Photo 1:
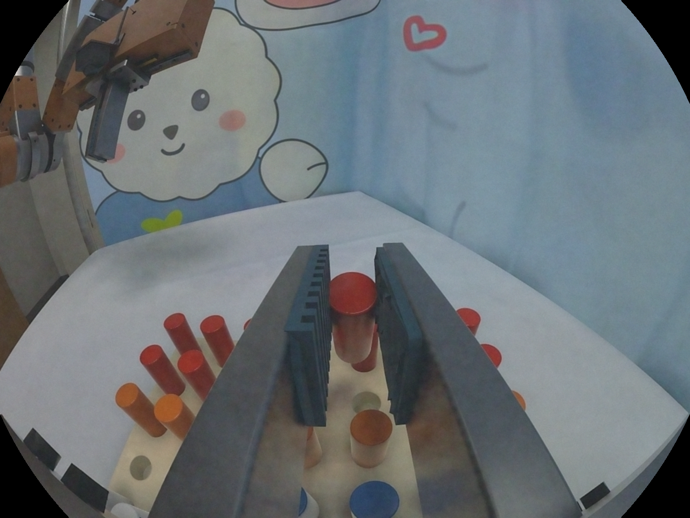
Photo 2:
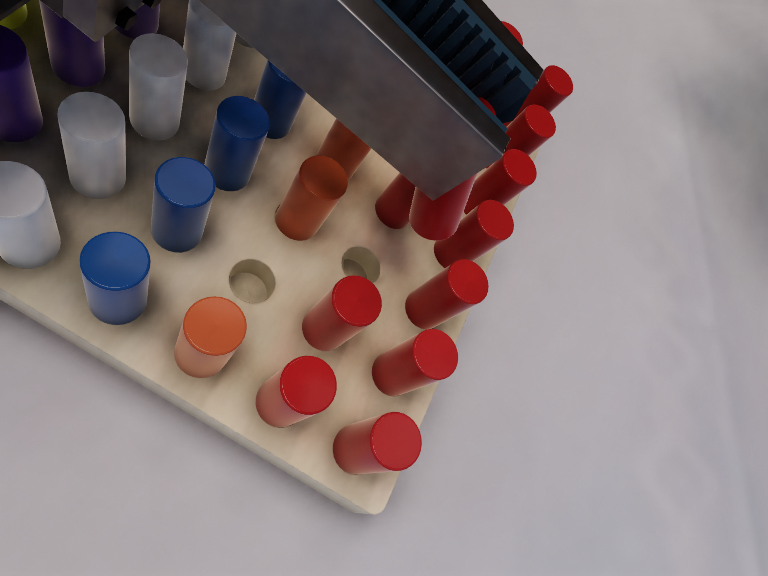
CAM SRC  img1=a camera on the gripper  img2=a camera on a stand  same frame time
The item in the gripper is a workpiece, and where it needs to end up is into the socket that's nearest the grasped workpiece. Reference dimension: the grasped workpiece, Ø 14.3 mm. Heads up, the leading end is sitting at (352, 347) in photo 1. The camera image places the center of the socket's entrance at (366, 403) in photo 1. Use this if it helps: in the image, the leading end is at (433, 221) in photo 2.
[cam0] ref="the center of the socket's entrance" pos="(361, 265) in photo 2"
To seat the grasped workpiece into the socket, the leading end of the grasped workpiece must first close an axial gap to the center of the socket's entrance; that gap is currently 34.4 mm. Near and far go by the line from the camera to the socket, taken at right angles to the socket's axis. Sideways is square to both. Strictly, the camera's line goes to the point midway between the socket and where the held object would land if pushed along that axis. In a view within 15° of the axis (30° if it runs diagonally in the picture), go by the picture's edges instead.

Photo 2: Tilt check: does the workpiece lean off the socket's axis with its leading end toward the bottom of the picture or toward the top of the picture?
down
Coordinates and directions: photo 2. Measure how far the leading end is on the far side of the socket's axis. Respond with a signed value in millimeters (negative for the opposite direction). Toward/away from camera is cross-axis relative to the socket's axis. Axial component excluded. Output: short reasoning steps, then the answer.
Photo 2: leading end at (433, 221), socket at (361, 265)
Photo 1: leading end at (352, 347), socket at (366, 403)
Let g be the gap along the axis, d the offset away from photo 2's camera, and s the offset downward in photo 2
s ≈ 5.1 mm
In photo 2 it looks 23.7 mm out along the axis: 0.52 g + 0.85 d - 0.02 s = 23.7
In photo 1 it looks -6.1 mm across the axis (right is positive): -0.99 d + 0.17 s = -6.1
Solving: g = 34.3 mm, d = 7.0 mm
Answer: 7.0
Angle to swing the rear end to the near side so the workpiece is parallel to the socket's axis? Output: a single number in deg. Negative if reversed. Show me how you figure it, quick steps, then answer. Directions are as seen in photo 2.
Leading end at (433, 221)
10 mm back along its center line: (439, 198)
If it were straight, that would be at (451, 205)
The difference has a component of 2.6 px to the near side
At about 2.77 px/mm, that's 2.6 / 2.77 = 0.9 mm
Its rear end leans asin(0.9 / 10) = 5° that way, so its leading end points to the far side
Answer: -5
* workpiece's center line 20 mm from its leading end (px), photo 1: (352, 325)
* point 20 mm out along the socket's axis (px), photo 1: (367, 380)
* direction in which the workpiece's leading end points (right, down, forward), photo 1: [0.03, 0.66, 0.75]
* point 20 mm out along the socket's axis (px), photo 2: (386, 241)
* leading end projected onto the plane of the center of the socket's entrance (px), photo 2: (384, 264)
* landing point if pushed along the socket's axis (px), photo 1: (354, 392)
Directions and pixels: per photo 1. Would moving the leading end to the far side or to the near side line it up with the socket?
near side
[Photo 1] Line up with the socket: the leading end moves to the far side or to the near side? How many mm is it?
6.4 mm to the near side
